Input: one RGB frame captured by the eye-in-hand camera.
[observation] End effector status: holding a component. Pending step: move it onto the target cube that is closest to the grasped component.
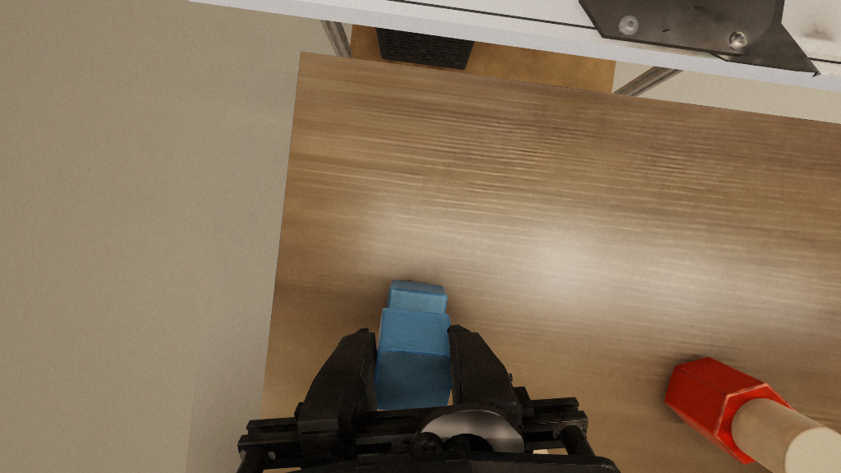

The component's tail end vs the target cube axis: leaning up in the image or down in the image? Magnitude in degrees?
down, 19 degrees
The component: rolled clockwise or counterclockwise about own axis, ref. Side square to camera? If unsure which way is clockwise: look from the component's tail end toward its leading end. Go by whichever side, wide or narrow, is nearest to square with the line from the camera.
clockwise
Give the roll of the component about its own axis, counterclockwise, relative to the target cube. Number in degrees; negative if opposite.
-1
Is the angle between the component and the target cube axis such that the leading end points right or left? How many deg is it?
left, 1 degree
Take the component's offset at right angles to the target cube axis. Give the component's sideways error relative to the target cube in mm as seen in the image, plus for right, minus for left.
-1.6 mm
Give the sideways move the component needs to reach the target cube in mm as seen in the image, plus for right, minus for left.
+1.6 mm
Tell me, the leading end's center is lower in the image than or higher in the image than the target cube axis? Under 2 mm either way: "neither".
neither
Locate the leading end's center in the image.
(411, 337)
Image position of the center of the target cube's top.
(415, 320)
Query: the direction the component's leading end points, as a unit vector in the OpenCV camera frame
[-0.03, -0.37, 0.93]
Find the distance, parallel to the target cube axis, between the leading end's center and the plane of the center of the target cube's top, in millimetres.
Can't tell exactly from nearly end-on: about 24 to 46 mm. A side view would help.
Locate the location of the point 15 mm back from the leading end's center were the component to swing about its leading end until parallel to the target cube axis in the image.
(411, 348)
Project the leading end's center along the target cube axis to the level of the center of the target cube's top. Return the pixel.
(412, 320)
